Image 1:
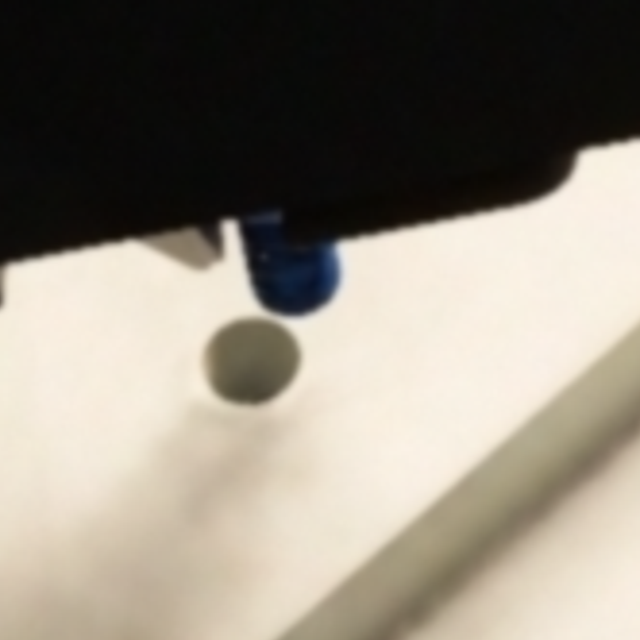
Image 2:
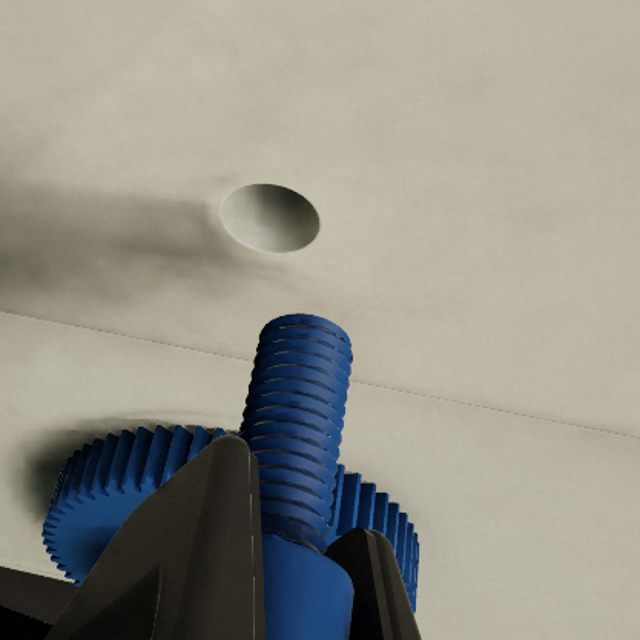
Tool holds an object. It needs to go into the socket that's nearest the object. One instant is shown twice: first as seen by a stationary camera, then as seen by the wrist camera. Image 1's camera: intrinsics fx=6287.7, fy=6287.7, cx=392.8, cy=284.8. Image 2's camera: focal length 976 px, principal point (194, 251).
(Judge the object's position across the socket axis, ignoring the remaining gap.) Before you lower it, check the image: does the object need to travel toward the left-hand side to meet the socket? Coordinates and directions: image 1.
Yes

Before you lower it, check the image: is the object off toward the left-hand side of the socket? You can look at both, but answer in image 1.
No
